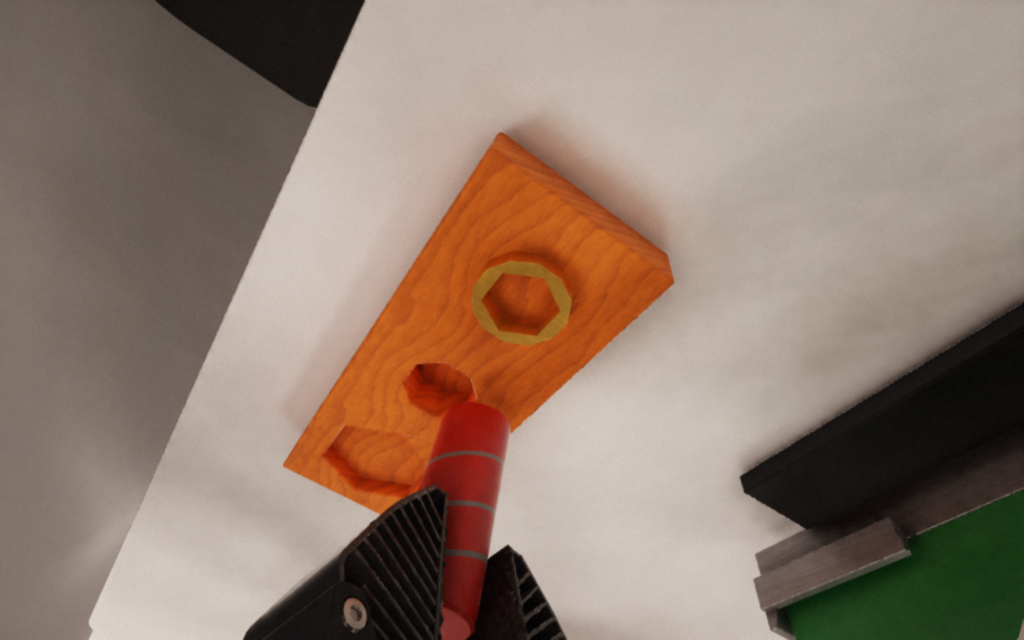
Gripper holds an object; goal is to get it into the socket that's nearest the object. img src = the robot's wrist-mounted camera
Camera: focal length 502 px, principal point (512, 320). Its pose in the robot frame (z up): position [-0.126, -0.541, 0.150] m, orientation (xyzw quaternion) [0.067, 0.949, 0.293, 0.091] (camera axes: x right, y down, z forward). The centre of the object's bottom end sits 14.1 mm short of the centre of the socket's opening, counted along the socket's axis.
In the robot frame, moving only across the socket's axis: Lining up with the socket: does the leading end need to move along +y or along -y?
-y
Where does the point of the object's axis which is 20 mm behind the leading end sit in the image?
(464, 473)
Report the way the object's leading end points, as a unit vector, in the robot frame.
[0.00, -0.01, -1.00]
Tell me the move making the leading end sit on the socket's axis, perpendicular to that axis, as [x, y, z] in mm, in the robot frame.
[16.2, -3.5, 0.0]
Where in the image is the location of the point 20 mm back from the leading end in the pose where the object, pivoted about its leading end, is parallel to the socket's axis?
(463, 472)
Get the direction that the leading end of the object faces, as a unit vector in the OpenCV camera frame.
[0.13, -0.58, 0.81]
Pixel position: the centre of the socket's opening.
(439, 391)
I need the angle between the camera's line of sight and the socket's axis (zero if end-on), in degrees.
46
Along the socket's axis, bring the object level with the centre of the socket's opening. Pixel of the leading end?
(483, 396)
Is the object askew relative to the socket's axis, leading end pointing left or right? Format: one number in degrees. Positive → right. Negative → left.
0
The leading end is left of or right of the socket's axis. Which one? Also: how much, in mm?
16.1 mm right
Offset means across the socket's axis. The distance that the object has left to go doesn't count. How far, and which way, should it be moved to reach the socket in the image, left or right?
16.1 mm left
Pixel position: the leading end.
(476, 425)
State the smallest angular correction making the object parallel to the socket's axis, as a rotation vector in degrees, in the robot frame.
[1, 0, 0]
